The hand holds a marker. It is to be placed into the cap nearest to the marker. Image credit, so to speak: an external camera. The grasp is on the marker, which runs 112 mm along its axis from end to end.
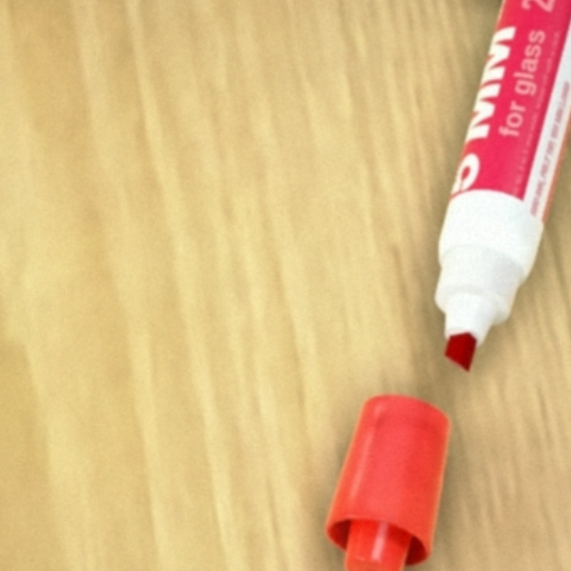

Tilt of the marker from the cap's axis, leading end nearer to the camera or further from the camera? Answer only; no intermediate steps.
nearer
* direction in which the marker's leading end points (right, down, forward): [-0.26, 0.84, -0.48]
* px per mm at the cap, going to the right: 6.0

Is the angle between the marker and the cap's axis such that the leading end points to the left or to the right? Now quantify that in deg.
2° left

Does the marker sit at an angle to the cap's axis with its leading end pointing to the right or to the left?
left
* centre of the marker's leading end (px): (458, 369)
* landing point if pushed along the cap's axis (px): (451, 404)
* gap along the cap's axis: 6.4 mm
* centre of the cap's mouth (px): (406, 415)

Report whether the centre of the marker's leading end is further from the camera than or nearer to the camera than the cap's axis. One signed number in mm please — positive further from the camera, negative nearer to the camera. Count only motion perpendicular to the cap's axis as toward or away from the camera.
-8.3
